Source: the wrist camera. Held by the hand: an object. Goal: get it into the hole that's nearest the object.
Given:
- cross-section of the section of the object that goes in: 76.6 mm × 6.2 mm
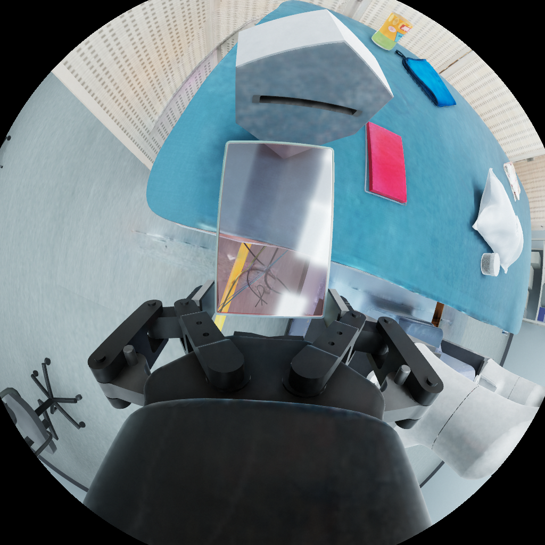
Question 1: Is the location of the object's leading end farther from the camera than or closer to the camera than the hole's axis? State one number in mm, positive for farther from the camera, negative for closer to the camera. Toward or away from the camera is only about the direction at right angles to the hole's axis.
-4.5
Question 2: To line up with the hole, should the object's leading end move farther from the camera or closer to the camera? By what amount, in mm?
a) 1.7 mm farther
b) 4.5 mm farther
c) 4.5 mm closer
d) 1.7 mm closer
b
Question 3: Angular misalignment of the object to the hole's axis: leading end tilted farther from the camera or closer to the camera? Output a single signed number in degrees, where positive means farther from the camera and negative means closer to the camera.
-6
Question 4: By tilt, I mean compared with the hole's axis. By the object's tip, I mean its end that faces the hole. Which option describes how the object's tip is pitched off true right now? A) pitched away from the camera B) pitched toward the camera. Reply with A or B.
B
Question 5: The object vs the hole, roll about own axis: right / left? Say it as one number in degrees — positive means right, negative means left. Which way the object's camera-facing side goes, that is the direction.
-9
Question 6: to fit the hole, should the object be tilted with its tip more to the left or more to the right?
left
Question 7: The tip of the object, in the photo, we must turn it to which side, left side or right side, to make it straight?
left
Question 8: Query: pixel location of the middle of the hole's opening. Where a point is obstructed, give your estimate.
(310, 103)
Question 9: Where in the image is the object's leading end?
(279, 142)
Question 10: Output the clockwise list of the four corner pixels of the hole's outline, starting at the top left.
(260, 95), (357, 110), (352, 115), (259, 102)
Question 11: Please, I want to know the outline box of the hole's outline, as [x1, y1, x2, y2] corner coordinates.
[259, 95, 357, 115]
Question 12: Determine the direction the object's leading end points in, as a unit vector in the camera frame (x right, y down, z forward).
[0.06, -0.98, -0.19]
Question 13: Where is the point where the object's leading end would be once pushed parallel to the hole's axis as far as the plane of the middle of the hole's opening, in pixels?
(276, 103)
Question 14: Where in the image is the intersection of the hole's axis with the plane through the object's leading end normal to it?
(317, 142)
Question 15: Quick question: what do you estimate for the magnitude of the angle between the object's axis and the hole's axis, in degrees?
9°
